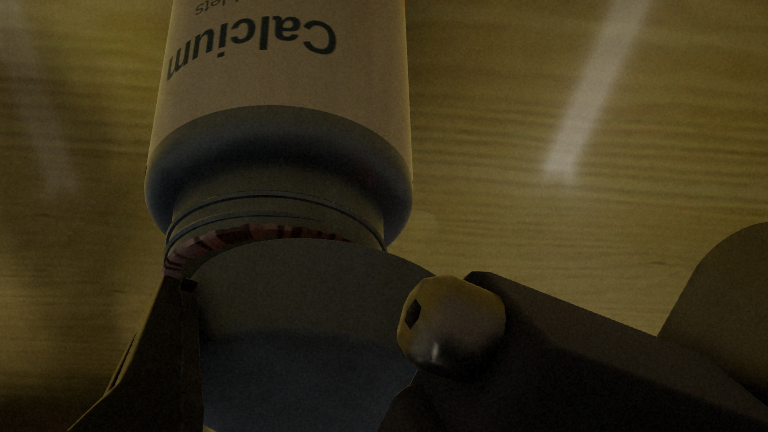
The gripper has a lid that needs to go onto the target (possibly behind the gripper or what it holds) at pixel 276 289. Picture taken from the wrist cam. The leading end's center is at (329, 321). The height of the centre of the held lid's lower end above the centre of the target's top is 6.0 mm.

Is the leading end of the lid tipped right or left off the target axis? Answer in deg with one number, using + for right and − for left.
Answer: 7
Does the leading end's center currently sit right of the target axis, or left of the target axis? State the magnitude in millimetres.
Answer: right, 9.5 mm
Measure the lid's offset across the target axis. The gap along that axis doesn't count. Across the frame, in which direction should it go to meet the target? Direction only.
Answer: left
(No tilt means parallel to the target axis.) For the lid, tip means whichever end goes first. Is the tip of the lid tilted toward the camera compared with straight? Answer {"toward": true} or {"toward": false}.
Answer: {"toward": false}
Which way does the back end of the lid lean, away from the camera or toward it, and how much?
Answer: Toward the camera, 3 degrees.
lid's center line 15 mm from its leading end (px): (317, 399)
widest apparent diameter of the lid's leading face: 290 px
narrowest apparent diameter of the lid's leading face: 146 px
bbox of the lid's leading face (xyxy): [186, 236, 473, 387]
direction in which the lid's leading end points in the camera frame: [0.09, -0.79, 0.60]
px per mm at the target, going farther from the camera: 2.7
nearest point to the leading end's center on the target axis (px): (274, 319)
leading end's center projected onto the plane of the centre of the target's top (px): (329, 291)
